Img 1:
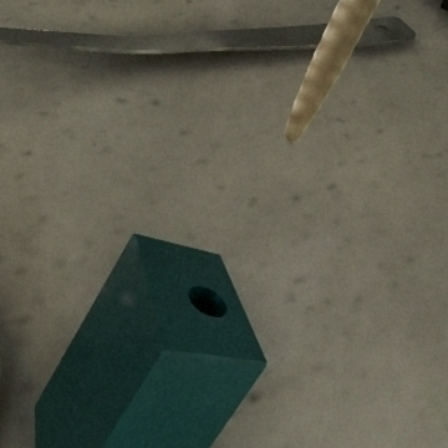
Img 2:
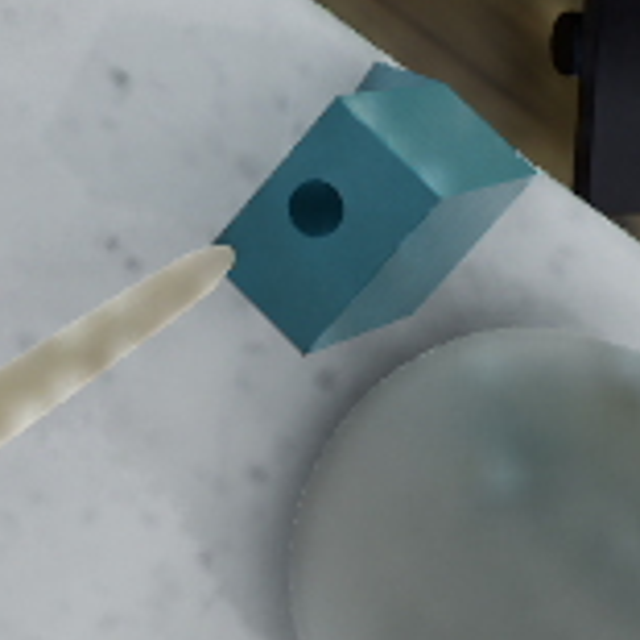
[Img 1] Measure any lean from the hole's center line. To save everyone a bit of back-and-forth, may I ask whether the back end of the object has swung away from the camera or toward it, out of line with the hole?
Toward

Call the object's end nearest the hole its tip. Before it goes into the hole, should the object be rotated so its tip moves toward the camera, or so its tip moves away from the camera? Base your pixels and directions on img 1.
It should be rotated so its tip moves toward the camera.

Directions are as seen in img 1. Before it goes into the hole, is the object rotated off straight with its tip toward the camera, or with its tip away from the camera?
It's rotated with its tip away from the camera.

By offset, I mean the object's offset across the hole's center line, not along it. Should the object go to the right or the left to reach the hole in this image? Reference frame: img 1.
The right

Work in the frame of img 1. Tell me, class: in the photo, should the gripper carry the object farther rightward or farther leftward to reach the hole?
It should carry it farther rightward.

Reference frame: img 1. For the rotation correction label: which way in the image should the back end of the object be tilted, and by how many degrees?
Right, 5°

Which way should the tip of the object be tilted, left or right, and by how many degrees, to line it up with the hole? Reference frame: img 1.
Left, 5 degrees
